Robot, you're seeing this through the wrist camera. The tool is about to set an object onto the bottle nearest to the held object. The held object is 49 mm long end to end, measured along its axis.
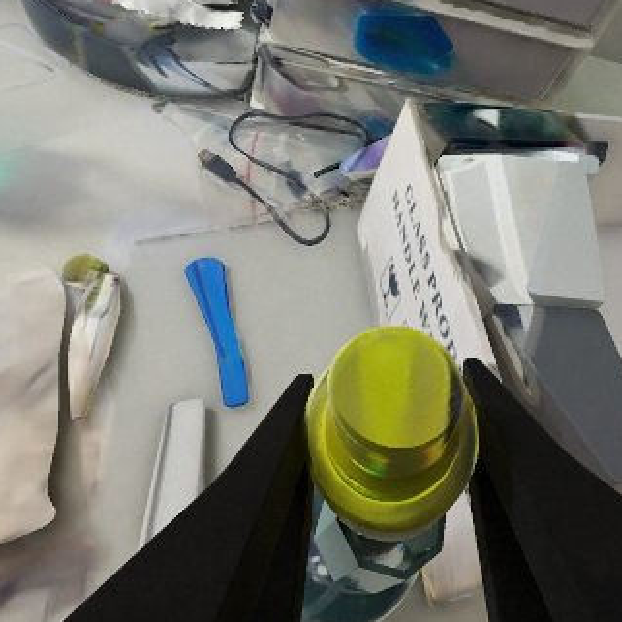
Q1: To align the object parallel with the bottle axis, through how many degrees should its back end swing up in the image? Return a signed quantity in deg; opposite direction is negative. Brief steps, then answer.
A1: Leading end at (387, 453)
30 mm back along its center line: (392, 419)
If it were straight, that would be at (442, 398)
The difference has a component of 24.2 px down in the image
At about 6.67 px/mm, that's 24.2 / 6.67 = 3.6 mm
Its back end leans asin(3.6 / 30) = 7° that way, so its leading end points up in the image
Final answer: +7
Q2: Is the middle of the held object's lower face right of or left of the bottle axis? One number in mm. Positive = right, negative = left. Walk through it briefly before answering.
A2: Leading end at (387, 453), bottle at (394, 509)
Gap along the axis ≈ 10.8 mm
Pushed straight on, it lands at (373, 467)
Its miss has a component of 22.1 px left
Scale that way ≈ 4.74 px/mm
Offset = 22.1 / 4.74 = 4.7 mm
Final answer: -4.7
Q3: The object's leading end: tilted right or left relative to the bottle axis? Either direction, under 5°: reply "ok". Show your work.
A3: Leading end at (387, 453)
30 mm back along its center line: (392, 419)
If it were straight, that would be at (442, 398)
The difference has a component of 49.0 px left
At about 6.24 px/mm, that's 49.0 / 6.24 = 7.9 mm
Its back end leans asin(7.9 / 30) = 15° that way, so its leading end points right
Final answer: Right
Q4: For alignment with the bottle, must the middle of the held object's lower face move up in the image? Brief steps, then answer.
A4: Leading end at (387, 453), bottle at (394, 509)
Gap along the axis ≈ 10.8 mm
Pushed straight on, it lands at (373, 467)
Its miss has a component of 39.8 px up in the image
Scale that way ≈ 5.46 px/mm
Offset = 39.8 / 5.46 = 7.3 mm
Final answer: No
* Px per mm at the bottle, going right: 4.8
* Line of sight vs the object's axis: 9°
